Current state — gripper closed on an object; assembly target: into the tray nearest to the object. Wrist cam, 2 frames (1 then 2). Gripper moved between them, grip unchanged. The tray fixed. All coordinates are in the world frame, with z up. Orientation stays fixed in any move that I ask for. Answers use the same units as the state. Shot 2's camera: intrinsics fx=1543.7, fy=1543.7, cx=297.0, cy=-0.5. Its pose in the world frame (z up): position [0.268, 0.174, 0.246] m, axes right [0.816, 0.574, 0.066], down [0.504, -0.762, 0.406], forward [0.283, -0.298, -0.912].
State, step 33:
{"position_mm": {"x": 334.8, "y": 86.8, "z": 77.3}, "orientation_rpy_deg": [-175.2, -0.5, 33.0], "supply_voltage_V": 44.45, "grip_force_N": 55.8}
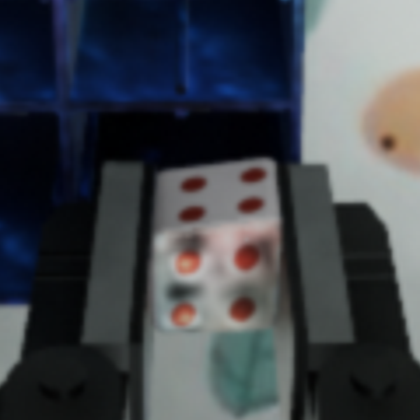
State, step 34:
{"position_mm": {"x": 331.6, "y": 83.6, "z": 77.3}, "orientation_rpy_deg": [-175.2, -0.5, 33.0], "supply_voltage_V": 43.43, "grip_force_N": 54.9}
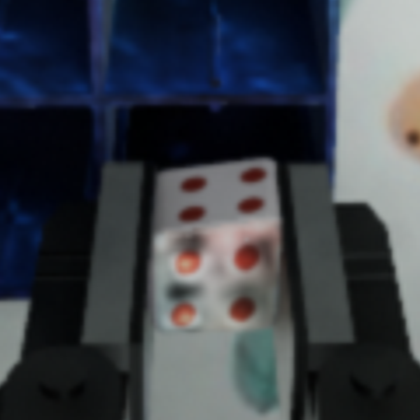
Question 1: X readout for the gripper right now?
331.6
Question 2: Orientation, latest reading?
[-175.2, -0.5, 33.0]
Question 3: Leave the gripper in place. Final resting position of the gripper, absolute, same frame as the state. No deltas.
{"x": 331.6, "y": 83.6, "z": 77.3}
